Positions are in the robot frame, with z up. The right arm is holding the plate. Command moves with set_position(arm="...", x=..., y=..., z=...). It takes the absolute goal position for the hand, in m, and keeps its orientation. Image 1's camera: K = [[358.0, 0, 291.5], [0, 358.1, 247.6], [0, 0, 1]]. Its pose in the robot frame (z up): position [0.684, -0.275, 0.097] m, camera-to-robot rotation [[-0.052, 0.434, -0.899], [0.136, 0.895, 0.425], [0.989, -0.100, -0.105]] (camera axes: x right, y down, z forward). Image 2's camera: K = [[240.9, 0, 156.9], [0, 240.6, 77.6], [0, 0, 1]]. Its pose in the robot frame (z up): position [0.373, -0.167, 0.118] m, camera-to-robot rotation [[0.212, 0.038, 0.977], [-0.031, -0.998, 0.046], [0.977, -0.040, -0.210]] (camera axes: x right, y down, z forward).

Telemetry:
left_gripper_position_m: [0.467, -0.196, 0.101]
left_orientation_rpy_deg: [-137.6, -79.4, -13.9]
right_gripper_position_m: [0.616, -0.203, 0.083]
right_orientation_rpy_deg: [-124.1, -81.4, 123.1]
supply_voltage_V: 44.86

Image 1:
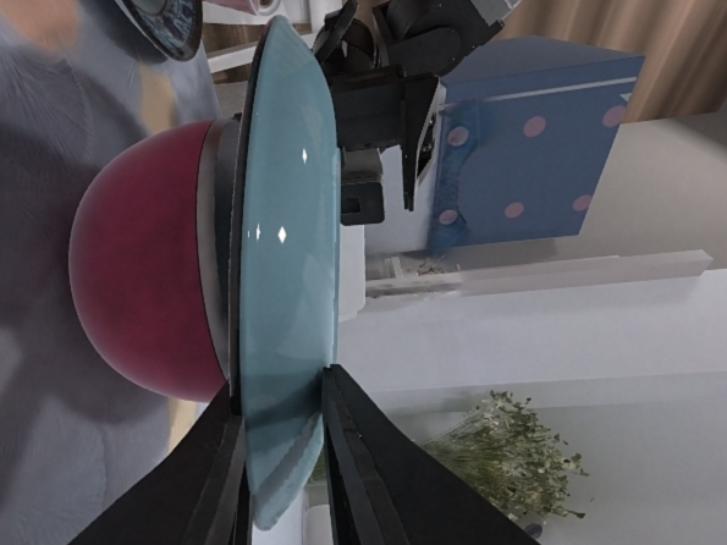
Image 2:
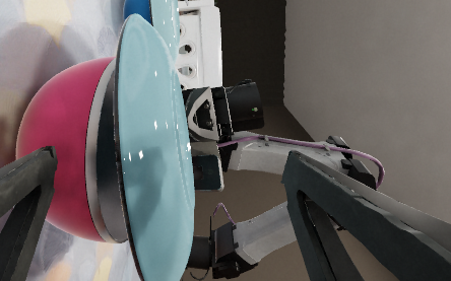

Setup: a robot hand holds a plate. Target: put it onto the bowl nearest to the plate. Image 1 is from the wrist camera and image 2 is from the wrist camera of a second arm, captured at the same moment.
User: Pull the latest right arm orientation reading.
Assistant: [-124.1, -81.4, 123.1]
